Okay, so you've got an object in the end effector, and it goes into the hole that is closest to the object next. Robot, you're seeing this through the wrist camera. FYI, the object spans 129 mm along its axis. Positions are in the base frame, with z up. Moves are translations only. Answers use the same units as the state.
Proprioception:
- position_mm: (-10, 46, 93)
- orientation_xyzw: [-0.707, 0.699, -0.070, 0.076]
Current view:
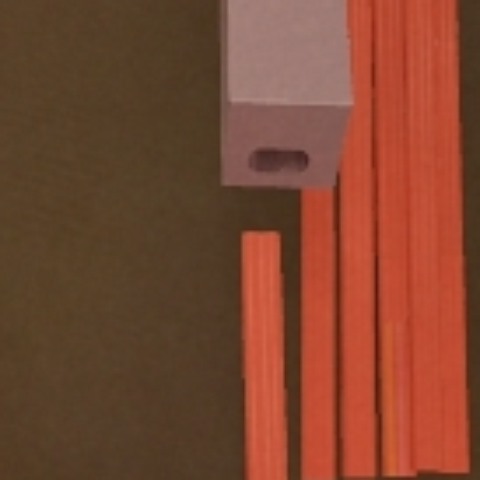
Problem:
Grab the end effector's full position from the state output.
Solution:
(-10, 46, 93)
